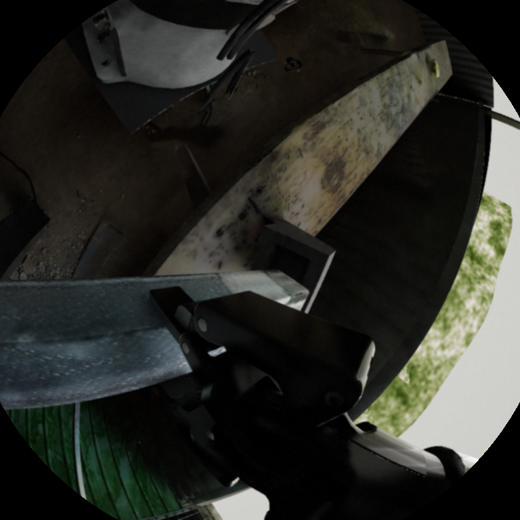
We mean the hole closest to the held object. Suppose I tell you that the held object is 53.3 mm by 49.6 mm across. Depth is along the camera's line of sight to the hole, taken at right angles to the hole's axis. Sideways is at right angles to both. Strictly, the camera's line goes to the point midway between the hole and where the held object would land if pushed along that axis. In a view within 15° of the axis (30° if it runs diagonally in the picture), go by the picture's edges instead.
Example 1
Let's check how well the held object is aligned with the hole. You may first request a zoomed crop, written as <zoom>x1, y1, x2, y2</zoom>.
<zoom>130, 240, 380, 490</zoom>
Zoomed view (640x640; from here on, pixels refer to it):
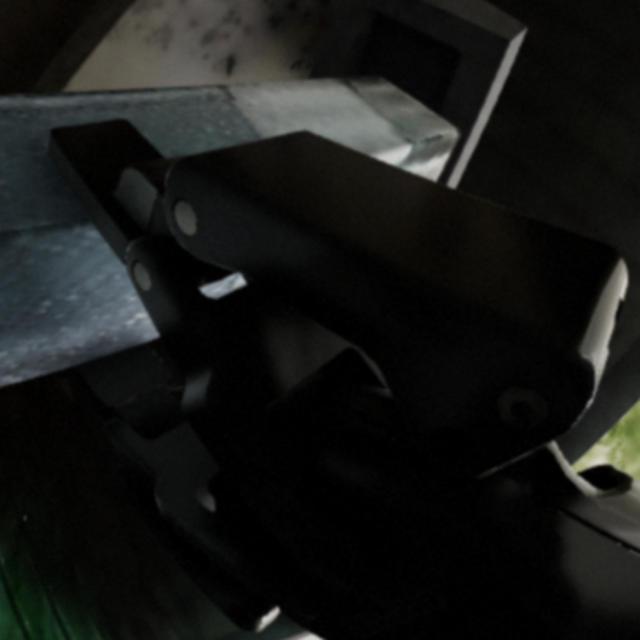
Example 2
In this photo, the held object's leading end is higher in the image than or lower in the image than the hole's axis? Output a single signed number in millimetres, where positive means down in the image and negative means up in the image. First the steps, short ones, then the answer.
Leading end at (393, 151), hole at (394, 79)
Gap along the axis ≈ 22.8 mm
Pushed straight in, it lands at (414, 133)
Its miss has a component of 55.7 px down in the image
Scale that way ≈ 2.08 px/mm
Offset = 55.7 / 2.08 = 26.8 mm
So: 26.8
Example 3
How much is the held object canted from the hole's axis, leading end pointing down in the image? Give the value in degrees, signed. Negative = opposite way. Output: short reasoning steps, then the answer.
Leading end at (393, 151)
50 mm back along its center line: (319, 171)
If it were straight, that would be at (331, 201)
The difference has a component of 31.8 px up in the image
At about 2.67 px/mm, that's 31.8 / 2.67 = 11.9 mm
Its back end leans asin(11.9 / 50) = 14° that way, so its leading end points down in the image
So: 14
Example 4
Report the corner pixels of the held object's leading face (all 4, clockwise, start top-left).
(374, 73), (462, 129), (410, 229), (334, 169)
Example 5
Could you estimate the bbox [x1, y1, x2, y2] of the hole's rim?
[335, 5, 462, 152]
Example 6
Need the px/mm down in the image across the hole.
2.1
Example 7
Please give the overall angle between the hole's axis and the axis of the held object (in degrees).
14
